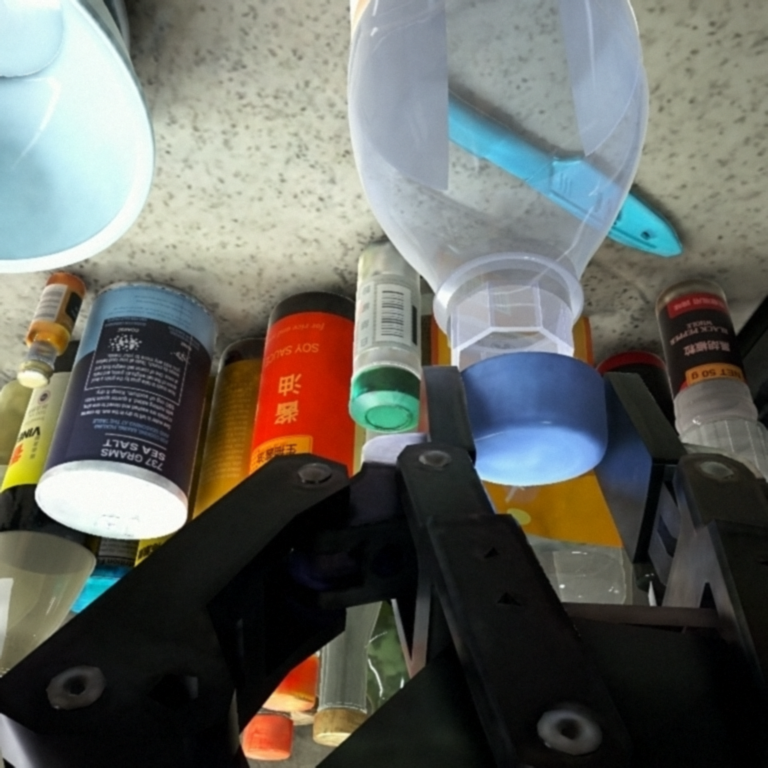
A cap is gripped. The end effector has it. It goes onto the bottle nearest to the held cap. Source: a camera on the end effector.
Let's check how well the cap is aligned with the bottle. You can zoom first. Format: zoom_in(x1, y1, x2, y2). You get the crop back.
zoom_in(430, 260, 670, 500)
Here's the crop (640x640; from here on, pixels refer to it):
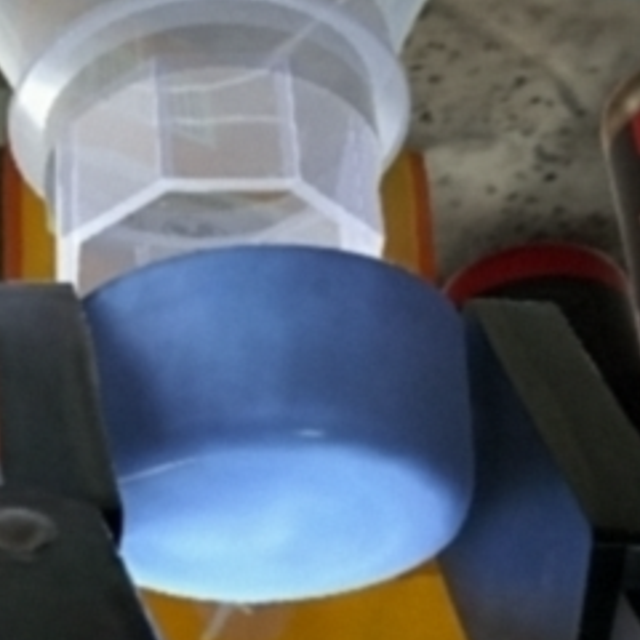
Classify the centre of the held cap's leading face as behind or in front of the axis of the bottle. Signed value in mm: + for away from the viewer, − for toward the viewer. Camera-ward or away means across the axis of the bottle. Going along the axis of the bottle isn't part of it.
+2
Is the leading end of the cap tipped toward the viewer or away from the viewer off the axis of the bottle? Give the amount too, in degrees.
5° toward
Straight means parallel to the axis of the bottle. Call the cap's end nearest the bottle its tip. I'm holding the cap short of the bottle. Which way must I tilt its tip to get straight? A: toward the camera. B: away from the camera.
B
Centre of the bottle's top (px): [216, 278]
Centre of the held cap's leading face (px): [253, 350]
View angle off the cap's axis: 61°
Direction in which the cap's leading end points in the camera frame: [0.03, -0.87, 0.50]
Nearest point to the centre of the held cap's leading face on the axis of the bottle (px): [221, 338]
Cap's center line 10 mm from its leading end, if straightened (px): [262, 459]
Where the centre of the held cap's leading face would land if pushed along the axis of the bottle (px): [248, 290]
